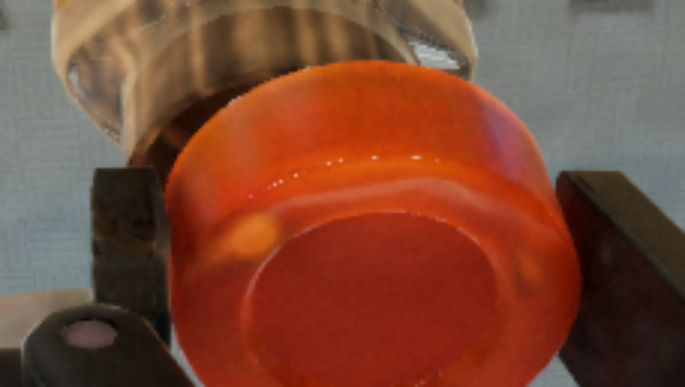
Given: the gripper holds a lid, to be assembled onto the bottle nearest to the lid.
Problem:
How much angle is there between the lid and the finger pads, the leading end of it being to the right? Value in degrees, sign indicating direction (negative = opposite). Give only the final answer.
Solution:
0.3
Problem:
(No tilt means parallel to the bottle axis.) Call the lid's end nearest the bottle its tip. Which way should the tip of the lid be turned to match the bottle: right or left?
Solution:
Right
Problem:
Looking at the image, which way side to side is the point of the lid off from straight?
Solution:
Left
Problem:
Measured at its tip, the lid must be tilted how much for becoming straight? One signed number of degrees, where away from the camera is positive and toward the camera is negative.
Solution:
-1.7°
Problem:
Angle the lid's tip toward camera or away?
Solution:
toward
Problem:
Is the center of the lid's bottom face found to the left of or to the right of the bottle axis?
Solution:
Right
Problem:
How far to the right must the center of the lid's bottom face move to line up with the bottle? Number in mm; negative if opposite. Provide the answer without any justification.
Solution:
-7.6
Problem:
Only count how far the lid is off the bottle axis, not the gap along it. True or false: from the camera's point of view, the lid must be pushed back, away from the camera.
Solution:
False
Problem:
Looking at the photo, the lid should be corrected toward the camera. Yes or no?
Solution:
Yes
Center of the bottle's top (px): [281, 193]
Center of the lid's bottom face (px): [352, 214]
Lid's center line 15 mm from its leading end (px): [375, 310]
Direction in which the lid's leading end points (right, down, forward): [0.01, -0.54, 0.84]
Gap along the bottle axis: 2.4 mm
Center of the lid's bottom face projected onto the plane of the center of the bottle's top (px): [349, 200]
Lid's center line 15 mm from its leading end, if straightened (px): [371, 313]
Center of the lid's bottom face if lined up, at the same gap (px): [283, 207]
